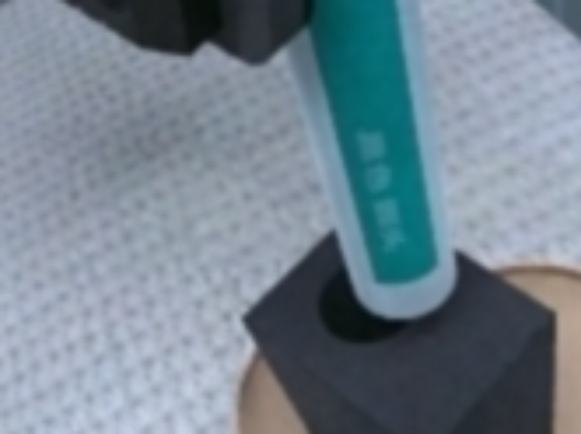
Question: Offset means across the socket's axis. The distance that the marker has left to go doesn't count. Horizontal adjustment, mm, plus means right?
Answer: -7.1 mm

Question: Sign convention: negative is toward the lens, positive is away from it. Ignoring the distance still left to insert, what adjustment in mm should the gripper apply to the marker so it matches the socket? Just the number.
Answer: 6.3
